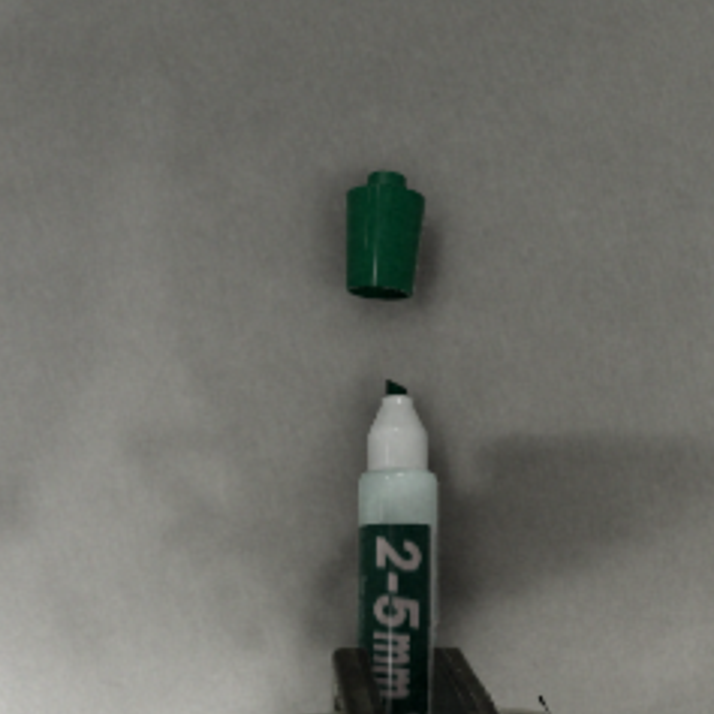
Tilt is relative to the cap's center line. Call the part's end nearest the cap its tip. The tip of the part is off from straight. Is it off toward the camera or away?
away
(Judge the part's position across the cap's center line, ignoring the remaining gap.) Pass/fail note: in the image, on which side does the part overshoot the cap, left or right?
Right
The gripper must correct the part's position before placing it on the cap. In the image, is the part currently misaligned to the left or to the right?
To the right
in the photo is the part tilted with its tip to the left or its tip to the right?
left
